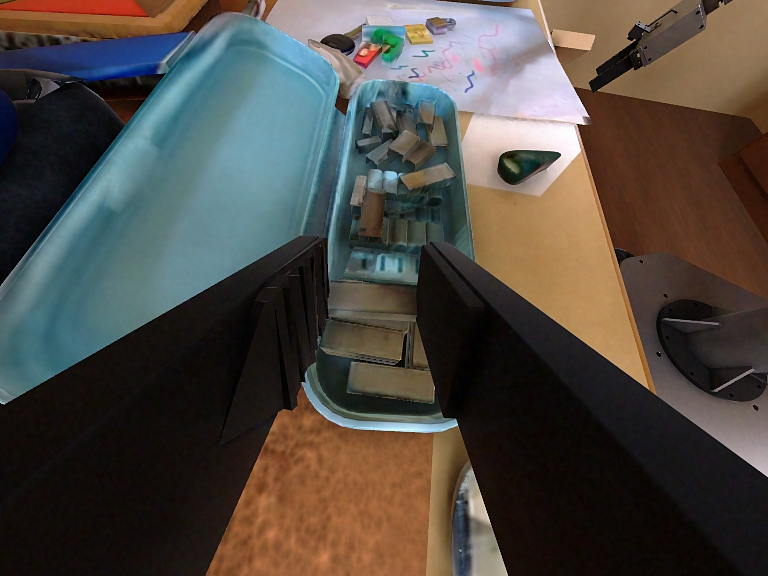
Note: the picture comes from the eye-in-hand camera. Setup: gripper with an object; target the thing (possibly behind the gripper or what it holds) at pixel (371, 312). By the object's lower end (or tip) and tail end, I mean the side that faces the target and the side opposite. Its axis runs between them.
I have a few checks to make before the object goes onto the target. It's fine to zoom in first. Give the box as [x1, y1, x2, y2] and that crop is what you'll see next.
[290, 230, 450, 390]
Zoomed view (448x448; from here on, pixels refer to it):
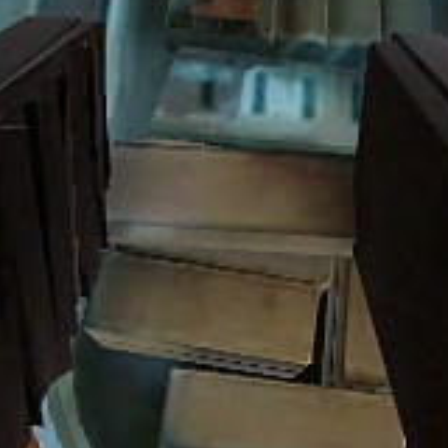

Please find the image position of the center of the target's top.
(228, 230)

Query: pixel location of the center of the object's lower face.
(232, 208)

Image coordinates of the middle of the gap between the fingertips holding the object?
(234, 137)

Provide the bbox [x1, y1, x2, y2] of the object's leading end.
[106, 163, 351, 256]

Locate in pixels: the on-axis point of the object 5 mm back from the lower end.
(233, 193)

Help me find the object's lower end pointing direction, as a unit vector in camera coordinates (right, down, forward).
[-0.06, 0.48, 0.87]

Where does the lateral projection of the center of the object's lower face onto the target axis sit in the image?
(229, 211)

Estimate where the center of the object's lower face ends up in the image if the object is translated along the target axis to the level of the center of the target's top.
(231, 227)

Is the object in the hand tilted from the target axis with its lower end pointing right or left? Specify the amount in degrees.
right, 1°

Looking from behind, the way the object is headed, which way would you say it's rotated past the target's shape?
Counterclockwise.

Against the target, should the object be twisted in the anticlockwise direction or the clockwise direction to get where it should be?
clockwise

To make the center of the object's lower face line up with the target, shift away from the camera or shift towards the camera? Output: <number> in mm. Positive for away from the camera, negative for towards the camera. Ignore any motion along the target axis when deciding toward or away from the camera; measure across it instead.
-0.4

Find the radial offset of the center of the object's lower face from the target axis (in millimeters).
0.6 mm
